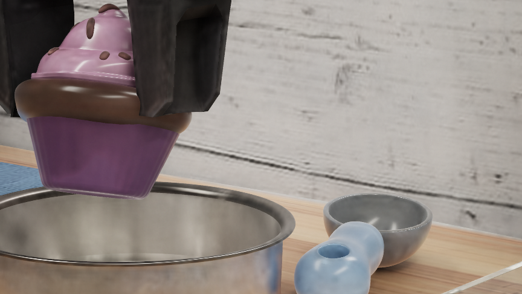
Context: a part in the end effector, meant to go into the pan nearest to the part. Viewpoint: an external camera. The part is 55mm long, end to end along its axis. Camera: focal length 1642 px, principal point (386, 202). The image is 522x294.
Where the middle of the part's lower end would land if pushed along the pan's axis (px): (95, 227)
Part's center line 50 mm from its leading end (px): (114, 23)
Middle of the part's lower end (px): (94, 194)
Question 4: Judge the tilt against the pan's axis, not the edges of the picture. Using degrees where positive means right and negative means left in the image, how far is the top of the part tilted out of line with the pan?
7.3°
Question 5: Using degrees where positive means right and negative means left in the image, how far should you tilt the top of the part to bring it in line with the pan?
-7.3°
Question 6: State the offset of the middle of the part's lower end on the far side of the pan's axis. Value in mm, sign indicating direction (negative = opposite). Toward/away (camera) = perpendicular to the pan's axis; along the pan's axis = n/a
-6
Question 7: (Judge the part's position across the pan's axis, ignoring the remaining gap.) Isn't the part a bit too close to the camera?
Yes
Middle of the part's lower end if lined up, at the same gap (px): (129, 189)
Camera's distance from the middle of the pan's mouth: 49.2 cm
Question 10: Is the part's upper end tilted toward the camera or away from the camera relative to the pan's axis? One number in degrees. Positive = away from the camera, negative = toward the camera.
15.6
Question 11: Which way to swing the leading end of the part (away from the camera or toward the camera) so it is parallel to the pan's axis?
Away
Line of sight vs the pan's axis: 76.1 deg
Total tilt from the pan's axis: 17.2 deg
